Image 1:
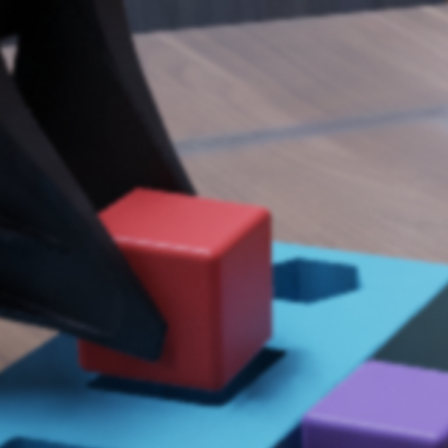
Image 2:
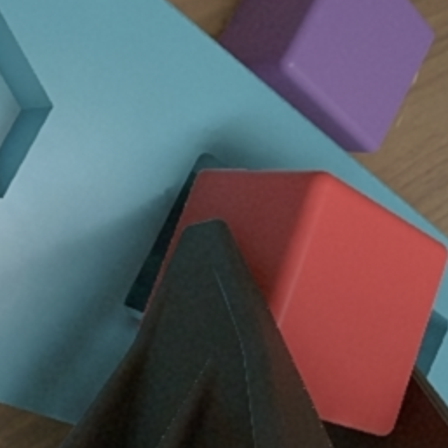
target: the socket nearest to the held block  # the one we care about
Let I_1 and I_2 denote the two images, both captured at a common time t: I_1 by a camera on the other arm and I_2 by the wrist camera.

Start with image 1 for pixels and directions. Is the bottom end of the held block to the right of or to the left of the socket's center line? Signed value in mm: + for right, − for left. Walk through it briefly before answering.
Leading end at (179, 355), socket at (189, 368)
Gap along the axis ≈ 3.8 mm
Pushed straight in, it lands at (180, 367)
Its miss has a component of 8.5 px left
Scale that way ≈ 3.66 px/mm
Offset = 8.5 / 3.66 = 2.3 mm
=> -2.3

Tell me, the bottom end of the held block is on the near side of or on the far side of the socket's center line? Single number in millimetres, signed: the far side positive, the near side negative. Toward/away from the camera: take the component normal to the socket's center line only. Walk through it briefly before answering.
Image 1: leading end at (179, 355), socket at (189, 368)
Image 2: leading end at (231, 277), socket at (226, 264)
Let g be the gap along the axis, d the offset away from image 1's camera, and s the offset to the right in image 1
s ≈ -2.3 mm
In image 1 it looks 3.8 mm out along the axis: 0.92 g + 0.4 d = 3.8
In image 2 it looks 2.3 mm out along the axis: 0.59 g - 0.74 d - 0.31 s = 2.3
Solving: g = 3.8 mm, d = 0.9 mm
=> 0.9

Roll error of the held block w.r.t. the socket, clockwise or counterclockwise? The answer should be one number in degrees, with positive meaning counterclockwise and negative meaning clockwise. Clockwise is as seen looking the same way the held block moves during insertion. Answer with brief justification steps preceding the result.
Across its leading end, its midline runs from (110, 345) to (248, 366)
Matched to the socket, that would run from (114, 342) to (245, 368)
So it's rolled about 5° counterclockwise
=> 5

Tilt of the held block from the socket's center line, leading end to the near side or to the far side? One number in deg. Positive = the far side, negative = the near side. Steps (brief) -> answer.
If it were straight, the held block would be seen about 67° from end-on
It's seen about 66° from end-on
Its rear end leans 67 - 66 = 1° to the near side, so its leading end points to the far side
=> 1

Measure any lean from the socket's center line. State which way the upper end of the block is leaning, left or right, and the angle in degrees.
Right, 3 degrees

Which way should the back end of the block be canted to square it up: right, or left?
It should be canted left.

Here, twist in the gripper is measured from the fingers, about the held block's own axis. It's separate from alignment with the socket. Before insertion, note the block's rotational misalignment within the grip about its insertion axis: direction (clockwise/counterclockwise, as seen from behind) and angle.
Counterclockwise, 2°
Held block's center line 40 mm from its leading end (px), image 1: (174, 222)
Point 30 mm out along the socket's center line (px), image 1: (179, 269)
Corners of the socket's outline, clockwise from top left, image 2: (202, 148), (314, 226), (247, 367), (119, 310)
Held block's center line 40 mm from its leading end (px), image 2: (357, 313)
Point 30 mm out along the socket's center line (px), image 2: (308, 293)
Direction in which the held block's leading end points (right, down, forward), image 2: [-0.53, -0.10, 0.84]
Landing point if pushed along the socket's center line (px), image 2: (223, 274)

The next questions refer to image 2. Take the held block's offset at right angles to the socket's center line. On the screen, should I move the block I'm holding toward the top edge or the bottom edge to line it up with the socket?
top
